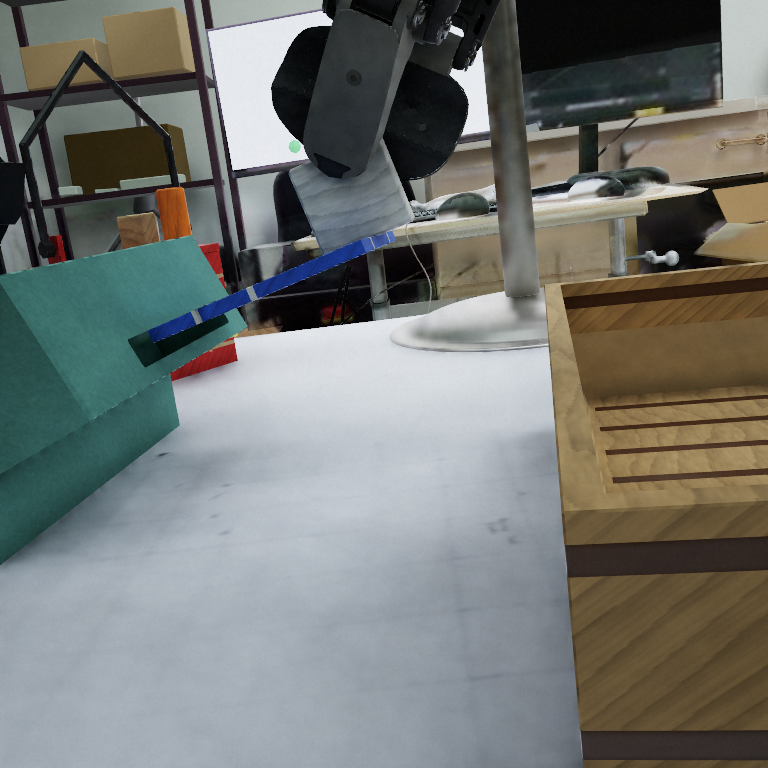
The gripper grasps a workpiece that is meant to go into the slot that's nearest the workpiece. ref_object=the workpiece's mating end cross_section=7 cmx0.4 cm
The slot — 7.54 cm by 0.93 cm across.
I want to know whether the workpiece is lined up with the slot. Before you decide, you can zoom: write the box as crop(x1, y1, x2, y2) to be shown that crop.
crop(40, 70, 460, 490)
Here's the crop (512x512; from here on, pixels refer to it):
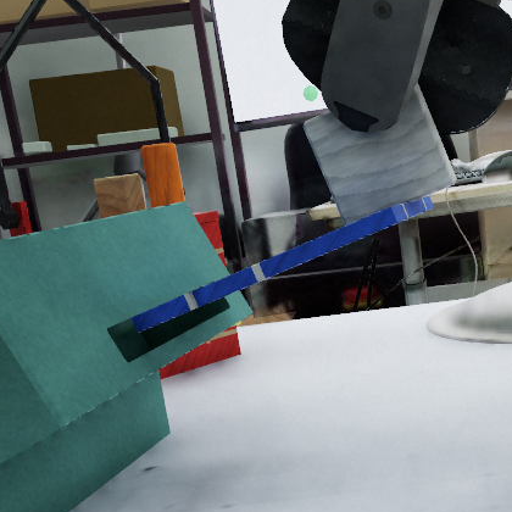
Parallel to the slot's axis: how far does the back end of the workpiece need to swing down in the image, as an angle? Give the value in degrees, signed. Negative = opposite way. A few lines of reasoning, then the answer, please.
Leading end at [183, 305]
50 mm back along its center line: [352, 233]
If it were straight, that would be at [339, 211]
The difference has a component of 25.7 px down in the image
At about 3.97 px/mm, that's 25.7 / 3.97 = 6.5 mm
Its back end leans asin(6.5 / 50) = 7° that way, so its leading end points up in the image
Final answer: -7
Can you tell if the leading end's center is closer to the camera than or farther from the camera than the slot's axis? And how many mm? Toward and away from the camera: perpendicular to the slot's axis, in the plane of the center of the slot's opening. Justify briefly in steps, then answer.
Leading end at [183, 305], slot at [176, 316]
Gap along the axis ≈ 3.5 mm
Pushed straight in, it lands at [172, 312]
Its miss has a component of 0.9 px closer to the camera
Scale that way ≈ 1.54 px/mm
Offset = 0.9 / 1.54 = 0.6 mm
Final answer: 0.6 mm closer
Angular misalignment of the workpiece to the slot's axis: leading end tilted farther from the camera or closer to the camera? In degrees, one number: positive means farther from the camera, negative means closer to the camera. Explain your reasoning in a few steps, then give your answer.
If it were straight, the workpiece would be seen about 67° from end-on
It's seen about 68° from end-on
Its back end leans 68 - 67 = 1° farther from the camera, so its leading end points closer to the camera
Final answer: -1
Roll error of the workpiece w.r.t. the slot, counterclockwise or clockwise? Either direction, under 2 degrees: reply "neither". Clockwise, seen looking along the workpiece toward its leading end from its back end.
neither
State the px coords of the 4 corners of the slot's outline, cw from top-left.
[105, 328], [214, 280], [230, 307], [127, 363]
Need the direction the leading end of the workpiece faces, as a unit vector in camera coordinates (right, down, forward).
[-0.91, 0.35, 0.20]
